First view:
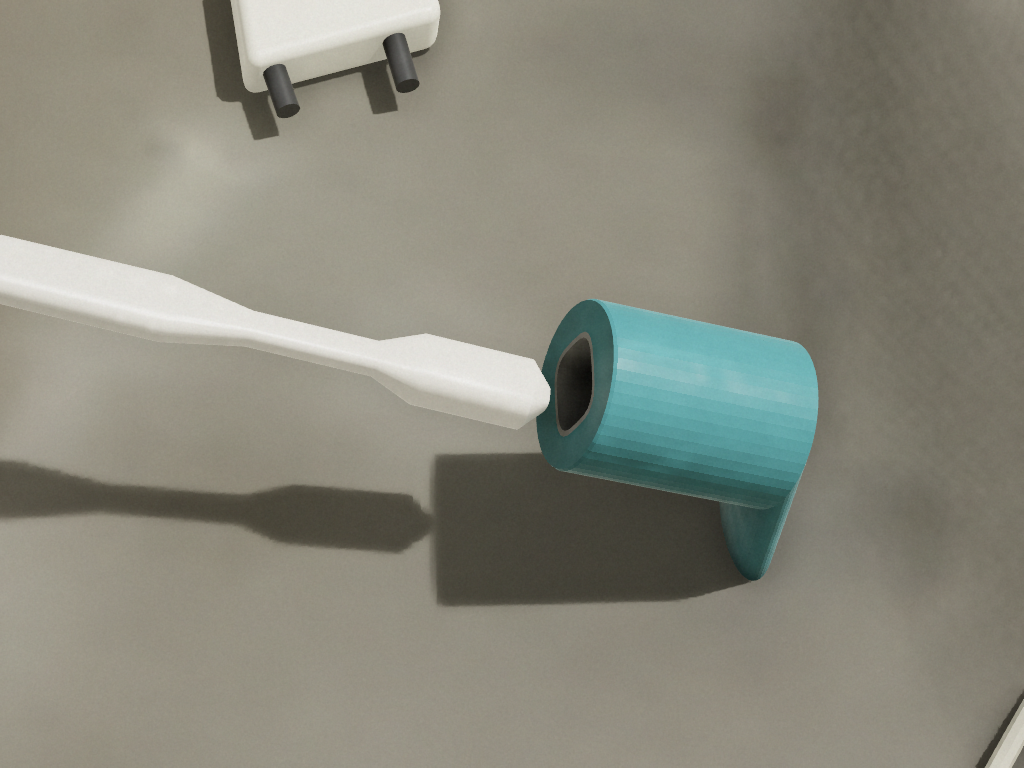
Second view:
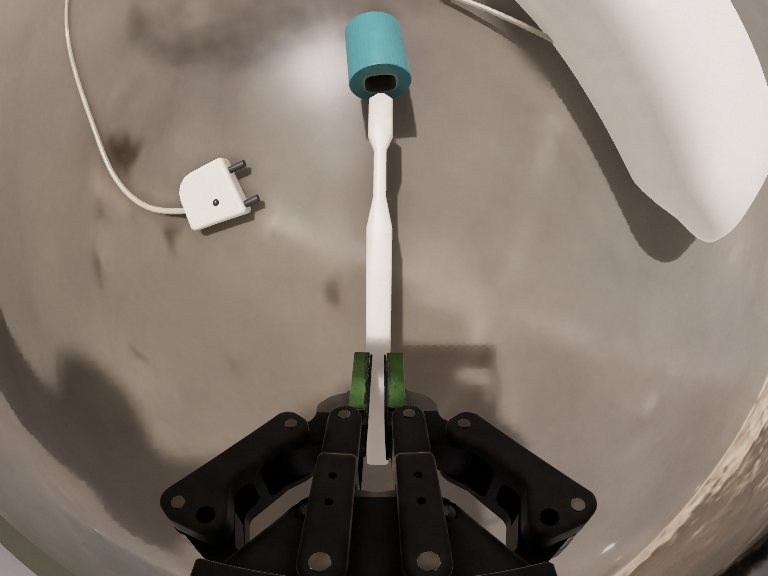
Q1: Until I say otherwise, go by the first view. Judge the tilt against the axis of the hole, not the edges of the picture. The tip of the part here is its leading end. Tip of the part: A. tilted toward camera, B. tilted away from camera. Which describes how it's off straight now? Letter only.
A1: A
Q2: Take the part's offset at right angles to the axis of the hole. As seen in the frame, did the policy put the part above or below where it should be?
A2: Below
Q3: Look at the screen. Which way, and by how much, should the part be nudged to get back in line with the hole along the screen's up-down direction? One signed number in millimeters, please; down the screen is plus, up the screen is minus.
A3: -3.6 mm
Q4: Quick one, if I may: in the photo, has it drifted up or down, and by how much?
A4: Down, 3.6 mm
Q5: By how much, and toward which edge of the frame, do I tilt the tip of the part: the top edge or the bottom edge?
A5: 2.0° toward the top edge
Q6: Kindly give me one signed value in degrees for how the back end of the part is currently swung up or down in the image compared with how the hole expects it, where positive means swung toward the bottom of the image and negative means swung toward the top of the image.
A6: -2.0°
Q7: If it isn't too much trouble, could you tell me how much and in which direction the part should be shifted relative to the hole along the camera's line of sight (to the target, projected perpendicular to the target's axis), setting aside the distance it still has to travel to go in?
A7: 6.1 mm toward the camera
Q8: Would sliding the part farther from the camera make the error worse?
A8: Yes
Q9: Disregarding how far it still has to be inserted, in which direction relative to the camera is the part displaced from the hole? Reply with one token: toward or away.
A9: away
